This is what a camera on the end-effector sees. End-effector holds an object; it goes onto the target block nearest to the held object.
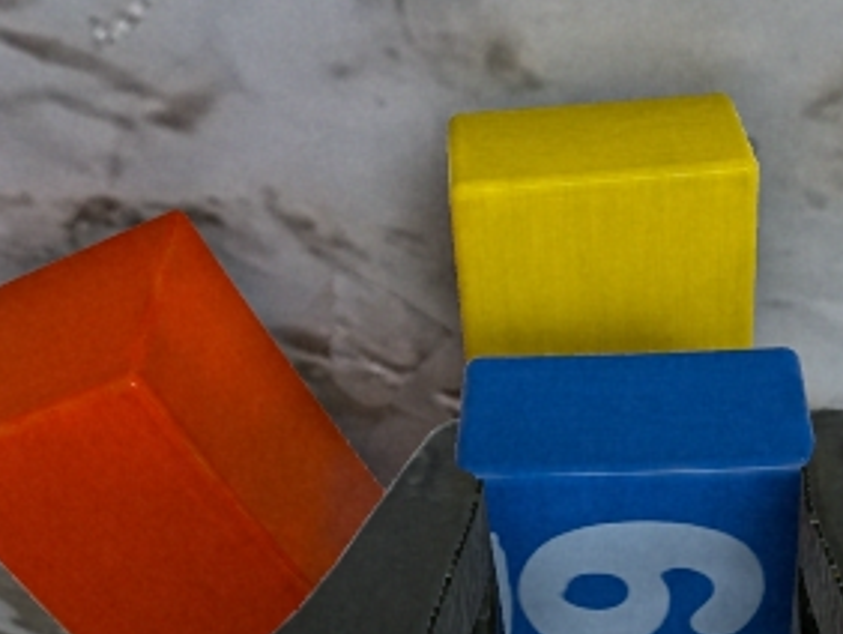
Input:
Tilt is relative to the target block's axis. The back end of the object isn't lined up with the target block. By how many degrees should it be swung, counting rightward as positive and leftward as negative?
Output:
+6°
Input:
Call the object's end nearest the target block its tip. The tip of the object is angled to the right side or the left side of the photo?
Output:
It is angled to the right side.
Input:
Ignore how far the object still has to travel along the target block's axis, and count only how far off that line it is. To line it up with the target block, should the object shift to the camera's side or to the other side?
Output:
the camera's side
